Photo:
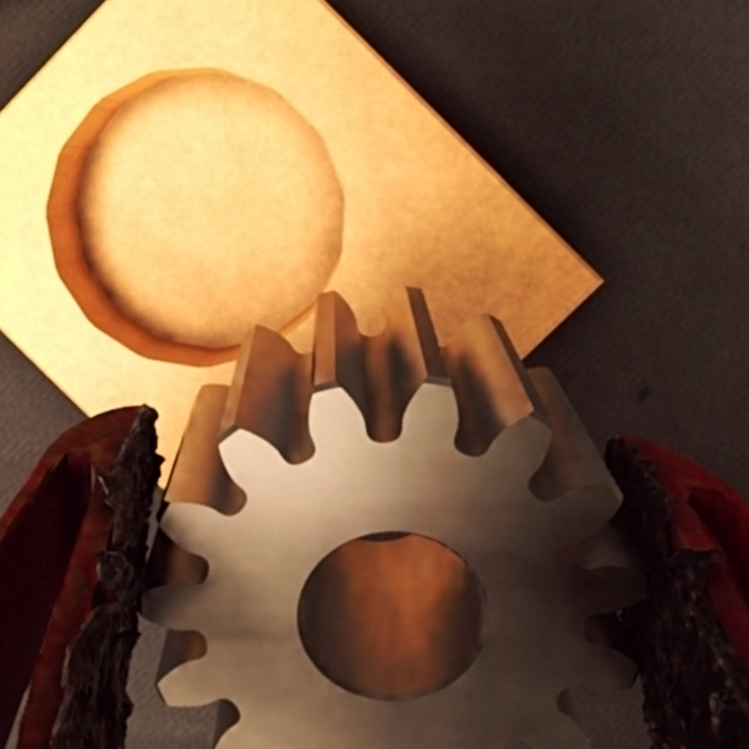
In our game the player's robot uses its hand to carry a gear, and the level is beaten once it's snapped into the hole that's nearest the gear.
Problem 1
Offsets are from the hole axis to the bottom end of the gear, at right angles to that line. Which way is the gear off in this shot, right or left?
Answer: It's off to the right.
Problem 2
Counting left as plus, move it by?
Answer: 26 mm
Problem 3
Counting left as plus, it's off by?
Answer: -26 mm
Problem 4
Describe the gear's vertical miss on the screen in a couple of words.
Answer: Too far down
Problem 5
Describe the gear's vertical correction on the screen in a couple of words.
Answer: Move it up
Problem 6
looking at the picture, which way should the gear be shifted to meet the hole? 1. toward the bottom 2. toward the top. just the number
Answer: 2
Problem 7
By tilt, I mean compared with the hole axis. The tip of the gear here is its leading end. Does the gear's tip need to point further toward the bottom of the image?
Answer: Yes
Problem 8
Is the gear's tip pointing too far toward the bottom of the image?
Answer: No
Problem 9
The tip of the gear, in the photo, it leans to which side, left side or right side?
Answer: left
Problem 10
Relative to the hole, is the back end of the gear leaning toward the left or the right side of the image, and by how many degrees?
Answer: Toward the right side, 2 degrees
